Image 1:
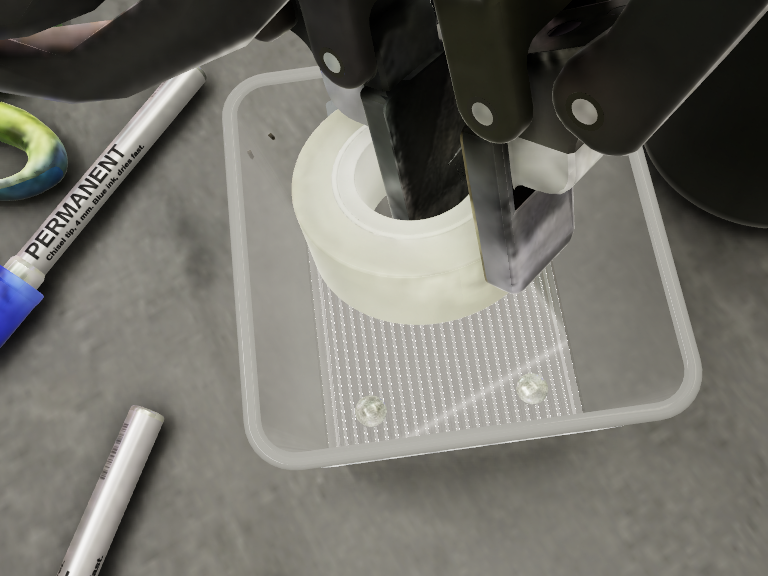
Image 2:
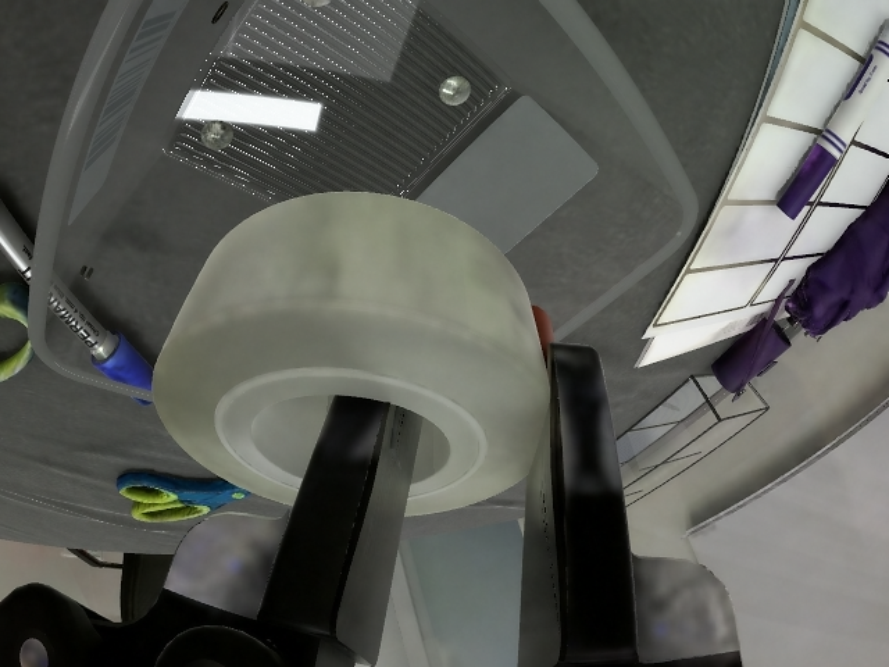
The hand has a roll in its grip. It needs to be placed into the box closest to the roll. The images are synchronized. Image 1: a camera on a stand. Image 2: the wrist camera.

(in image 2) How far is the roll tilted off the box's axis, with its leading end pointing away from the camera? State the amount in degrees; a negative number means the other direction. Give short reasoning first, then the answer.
Leading end at (368, 340)
10 mm back along its center line: (362, 393)
If it were straight, that would be at (379, 395)
The difference has a component of 3.4 px toward the camera
At about 3.61 px/mm, that's 3.4 / 3.61 = 0.9 mm
Its back end leans asin(0.9 / 10) = 5° that way, so its leading end points away from the camera
So: 5
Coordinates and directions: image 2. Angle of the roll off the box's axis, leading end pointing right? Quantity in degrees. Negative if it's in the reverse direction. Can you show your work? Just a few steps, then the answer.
Leading end at (368, 340)
10 mm back along its center line: (362, 393)
If it were straight, that would be at (379, 395)
The difference has a component of 16.0 px left
At about 7.08 px/mm, that's 16.0 / 7.08 = 2.3 mm
Its back end leans asin(2.3 / 10) = 13° that way, so its leading end points right
So: 13
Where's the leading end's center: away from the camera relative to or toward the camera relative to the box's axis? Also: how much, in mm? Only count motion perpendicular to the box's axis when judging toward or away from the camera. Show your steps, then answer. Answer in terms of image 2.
Image 2: leading end at (368, 340), box at (363, 281)
Image 1: leading end at (431, 225), box at (445, 229)
Let g be the gap along the axis, d the offset away from image 2's camera, and s the offset to the right in image 2
s ≈ -0.9 mm
In image 2 it looks 9.0 mm out along the axis: 0.71 g + 0.71 d + 0.01 s = 9.0
In image 1 it looks 0.7 mm out along the axis: 0.41 g - 0.76 d - 0.51 s = 0.7
Solving: g = 8.4 mm, d = 4.2 mm
So: Away, 4.2 mm
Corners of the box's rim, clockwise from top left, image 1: (232, 87), (599, 36), (696, 398), (262, 458)
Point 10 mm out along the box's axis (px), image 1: (446, 211)
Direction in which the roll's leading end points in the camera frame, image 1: [0.16, 0.53, 0.83]
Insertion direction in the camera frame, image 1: [0.05, 0.34, 0.94]
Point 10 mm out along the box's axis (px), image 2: (372, 329)
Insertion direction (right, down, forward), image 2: [-0.25, -0.77, 0.59]
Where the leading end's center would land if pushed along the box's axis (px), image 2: (361, 300)
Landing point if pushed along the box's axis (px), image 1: (430, 240)
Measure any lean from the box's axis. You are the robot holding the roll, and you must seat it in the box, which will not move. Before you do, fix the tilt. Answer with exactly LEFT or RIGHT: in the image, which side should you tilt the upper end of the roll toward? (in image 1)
RIGHT
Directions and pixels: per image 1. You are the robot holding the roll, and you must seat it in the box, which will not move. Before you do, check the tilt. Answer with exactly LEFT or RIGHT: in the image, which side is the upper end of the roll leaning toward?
LEFT
